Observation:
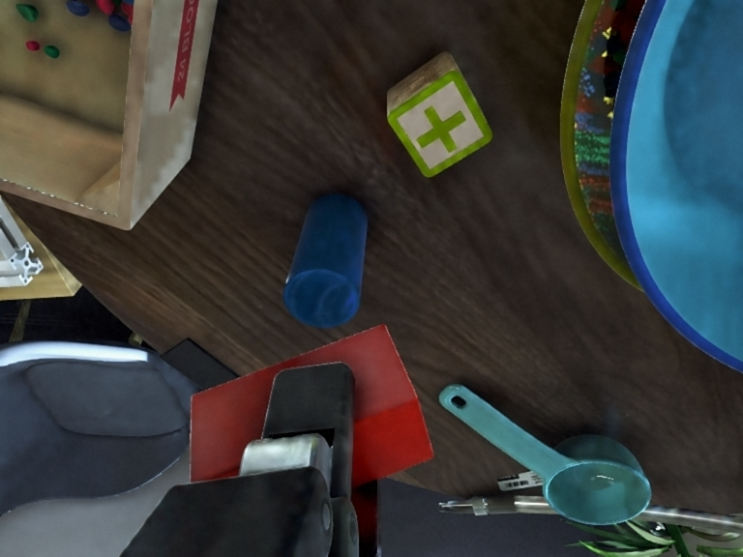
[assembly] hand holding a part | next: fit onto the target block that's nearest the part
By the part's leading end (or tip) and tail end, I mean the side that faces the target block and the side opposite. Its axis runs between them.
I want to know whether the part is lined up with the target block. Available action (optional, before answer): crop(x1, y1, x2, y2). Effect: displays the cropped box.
crop(140, 200, 440, 500)
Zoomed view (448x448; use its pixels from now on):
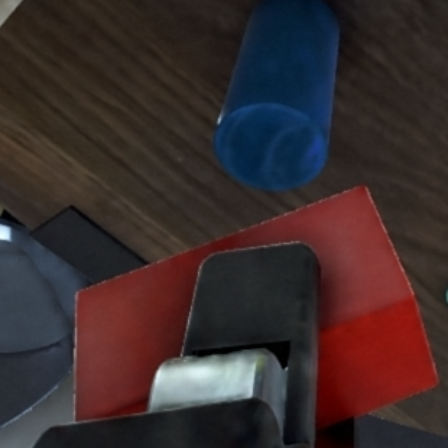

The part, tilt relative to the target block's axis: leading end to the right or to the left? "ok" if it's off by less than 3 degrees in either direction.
left

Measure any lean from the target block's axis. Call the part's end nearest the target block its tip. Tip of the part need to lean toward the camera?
Yes

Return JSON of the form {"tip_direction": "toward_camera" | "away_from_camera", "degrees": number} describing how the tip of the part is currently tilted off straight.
{"tip_direction": "away_from_camera", "degrees": 4}

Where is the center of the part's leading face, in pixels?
[245, 281]

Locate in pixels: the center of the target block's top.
[270, 149]

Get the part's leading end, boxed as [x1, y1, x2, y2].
[75, 181, 392, 371]

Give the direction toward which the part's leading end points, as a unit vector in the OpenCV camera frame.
[-0.27, -0.57, 0.78]

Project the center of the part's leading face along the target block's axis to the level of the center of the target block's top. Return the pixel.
[270, 148]
